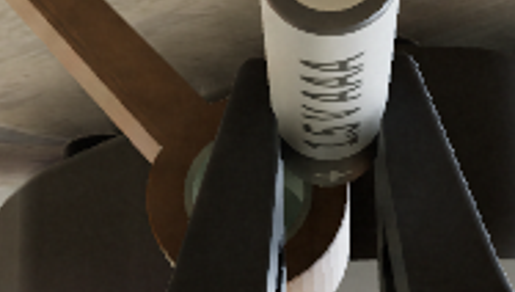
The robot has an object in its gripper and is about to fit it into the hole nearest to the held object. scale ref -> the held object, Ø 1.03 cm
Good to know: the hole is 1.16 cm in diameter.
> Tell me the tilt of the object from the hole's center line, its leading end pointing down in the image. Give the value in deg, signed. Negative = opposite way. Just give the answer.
3
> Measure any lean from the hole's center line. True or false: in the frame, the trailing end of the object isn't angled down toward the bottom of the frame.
True
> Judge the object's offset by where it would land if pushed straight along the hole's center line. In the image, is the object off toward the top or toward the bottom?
Top
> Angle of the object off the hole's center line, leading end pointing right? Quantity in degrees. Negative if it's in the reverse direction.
-1
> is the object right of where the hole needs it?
yes
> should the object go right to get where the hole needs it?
no
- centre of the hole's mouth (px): (248, 191)
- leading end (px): (328, 140)
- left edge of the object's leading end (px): (277, 139)
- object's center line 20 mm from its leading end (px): (329, 73)
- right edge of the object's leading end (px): (379, 141)
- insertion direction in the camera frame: [-0.08, 0.32, 0.94]
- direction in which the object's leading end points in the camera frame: [-0.09, 0.37, 0.93]
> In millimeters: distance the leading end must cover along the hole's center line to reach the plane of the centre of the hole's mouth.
Hard to tell when looking along the axis: roughly 0 to 17 mm. A side view would settle it.
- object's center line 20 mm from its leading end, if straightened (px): (326, 84)
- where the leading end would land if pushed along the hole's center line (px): (329, 172)
